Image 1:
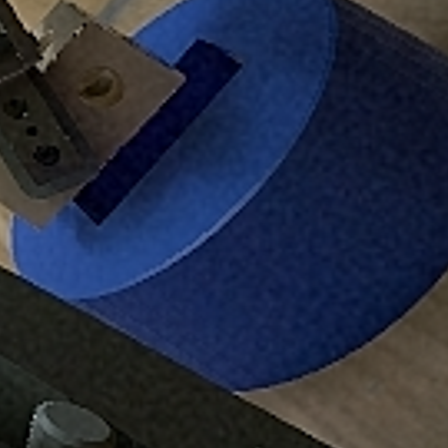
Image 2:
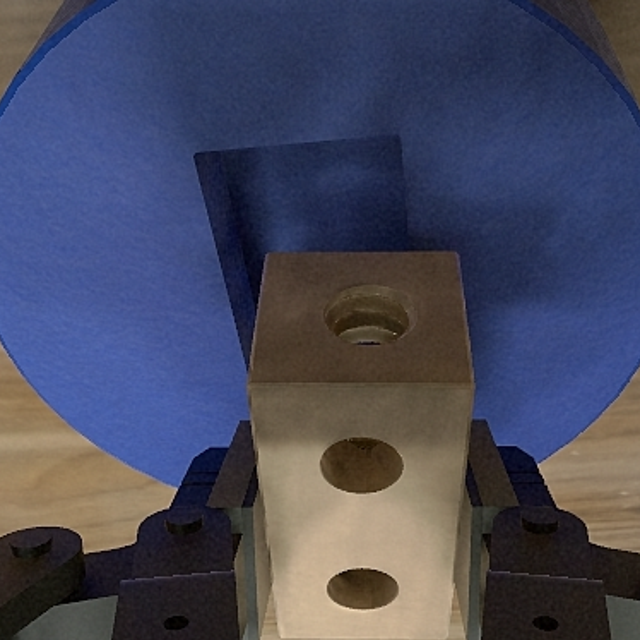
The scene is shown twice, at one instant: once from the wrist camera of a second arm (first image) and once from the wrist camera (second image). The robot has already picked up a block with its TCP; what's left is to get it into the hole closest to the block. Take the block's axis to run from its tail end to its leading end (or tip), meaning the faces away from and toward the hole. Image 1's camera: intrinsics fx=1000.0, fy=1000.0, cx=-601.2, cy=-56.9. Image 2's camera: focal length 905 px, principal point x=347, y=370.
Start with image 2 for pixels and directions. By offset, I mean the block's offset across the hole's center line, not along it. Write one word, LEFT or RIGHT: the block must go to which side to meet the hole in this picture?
LEFT
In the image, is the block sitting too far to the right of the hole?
Yes
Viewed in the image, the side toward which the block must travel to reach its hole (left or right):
Left
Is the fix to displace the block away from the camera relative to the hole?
No
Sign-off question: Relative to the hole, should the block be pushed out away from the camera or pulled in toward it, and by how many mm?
In toward the camera, 9.8 mm
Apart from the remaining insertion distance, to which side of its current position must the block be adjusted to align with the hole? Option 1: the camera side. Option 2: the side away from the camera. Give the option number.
1
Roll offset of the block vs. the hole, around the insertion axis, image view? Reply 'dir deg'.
cw 5.2
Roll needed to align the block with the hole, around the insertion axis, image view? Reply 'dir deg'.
ccw 5.2
